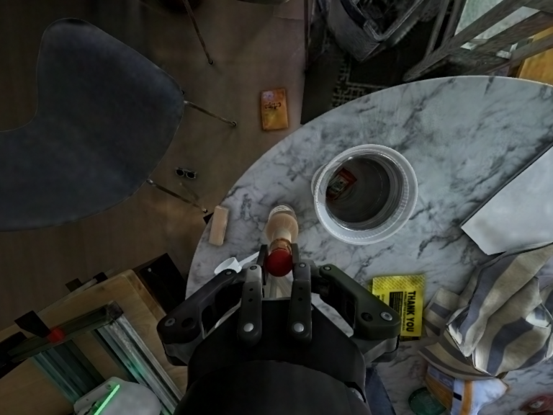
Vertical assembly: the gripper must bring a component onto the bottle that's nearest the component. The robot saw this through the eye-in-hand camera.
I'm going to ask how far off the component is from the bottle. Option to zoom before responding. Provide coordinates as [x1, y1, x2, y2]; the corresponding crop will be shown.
[220, 190, 320, 290]
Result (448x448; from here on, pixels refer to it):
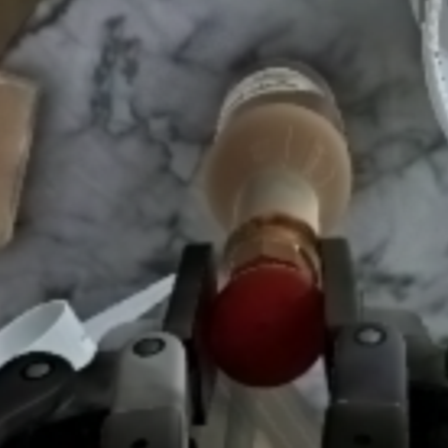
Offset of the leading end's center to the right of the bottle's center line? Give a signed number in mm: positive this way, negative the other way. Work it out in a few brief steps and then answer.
Leading end at (268, 320), bottle at (267, 296)
Gap along the axis ≈ 13.1 mm
Pushed straight on, it lands at (270, 292)
Its miss has a component of 2.4 px right
Scale that way ≈ 4.29 px/mm
Offset = 2.4 / 4.29 = 0.6 mm
Final answer: 0.6
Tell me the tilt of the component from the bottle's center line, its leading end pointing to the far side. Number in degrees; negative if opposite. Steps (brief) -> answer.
If it were straight, the component would be seen about 29° from end-on
It's seen about 8° from end-on
Its back end leans 29 - 8 = 21° to the near side, so its leading end points to the far side
Final answer: 21
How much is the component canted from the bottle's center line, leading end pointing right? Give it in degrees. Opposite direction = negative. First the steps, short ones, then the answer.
Leading end at (268, 320)
10 mm back along its center line: (264, 326)
If it were straight, that would be at (267, 345)
The difference has a component of 3.5 px left
At about 4.85 px/mm, that's 3.5 / 4.85 = 0.7 mm
Its back end leans asin(0.7 / 10) = 4° that way, so its leading end points right
Final answer: 4
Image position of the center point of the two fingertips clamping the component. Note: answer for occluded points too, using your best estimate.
(269, 278)
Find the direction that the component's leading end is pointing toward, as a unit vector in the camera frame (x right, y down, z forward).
[0.10, 0.16, 0.98]
